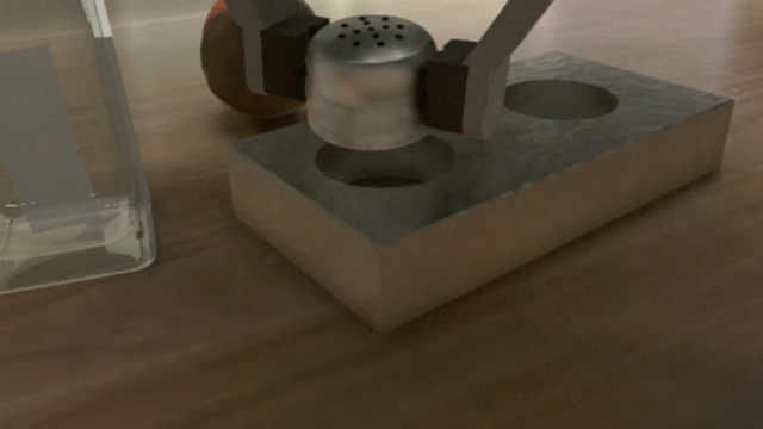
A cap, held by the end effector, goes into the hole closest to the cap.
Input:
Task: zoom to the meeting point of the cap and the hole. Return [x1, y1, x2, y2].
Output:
[240, 0, 540, 300]
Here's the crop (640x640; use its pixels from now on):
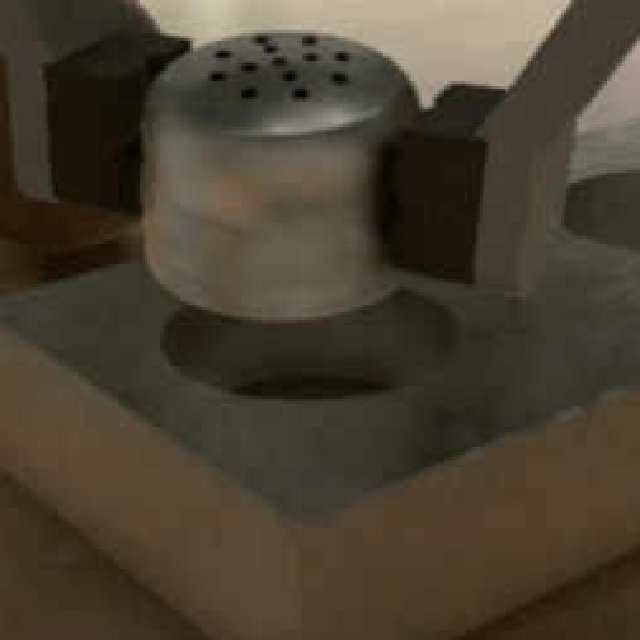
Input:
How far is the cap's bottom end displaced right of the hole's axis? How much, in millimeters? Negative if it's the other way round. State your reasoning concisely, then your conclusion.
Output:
Lower end at (284, 242), hole at (310, 332)
Gap along the axis ≈ 6.0 mm
Pushed straight in, it lands at (286, 290)
Its miss has a component of 22.3 px left
Scale that way ≈ 8.68 px/mm
Offset = 22.3 / 8.68 = 2.6 mm
Answer: -2.6
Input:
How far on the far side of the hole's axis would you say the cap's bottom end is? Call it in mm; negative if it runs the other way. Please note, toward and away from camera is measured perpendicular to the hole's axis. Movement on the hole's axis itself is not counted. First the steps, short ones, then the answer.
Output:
Lower end at (284, 242), hole at (310, 332)
Gap along the axis ≈ 6.0 mm
Pushed straight in, it lands at (286, 290)
Its miss has a component of 43.1 px away from the camera
Scale that way ≈ 3.46 px/mm
Offset = 43.1 / 3.46 = 12.5 mm
Answer: 12.5
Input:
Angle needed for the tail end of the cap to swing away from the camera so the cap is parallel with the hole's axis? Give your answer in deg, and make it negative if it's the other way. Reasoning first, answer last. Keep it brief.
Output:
If it were straight, the cap would be seen about 69° from end-on
It's seen about 59° from end-on
Its tail end leans 69 - 59 = 10° toward the camera, so its lower end points away from the camera
Answer: 10
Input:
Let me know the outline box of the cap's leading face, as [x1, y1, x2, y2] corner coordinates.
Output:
[145, 174, 424, 320]
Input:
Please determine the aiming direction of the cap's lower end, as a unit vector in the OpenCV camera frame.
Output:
[0.02, 0.78, 0.63]
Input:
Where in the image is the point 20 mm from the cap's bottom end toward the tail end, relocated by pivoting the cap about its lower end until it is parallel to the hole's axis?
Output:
(279, 71)
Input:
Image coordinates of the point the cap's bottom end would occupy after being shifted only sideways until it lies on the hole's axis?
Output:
(308, 282)
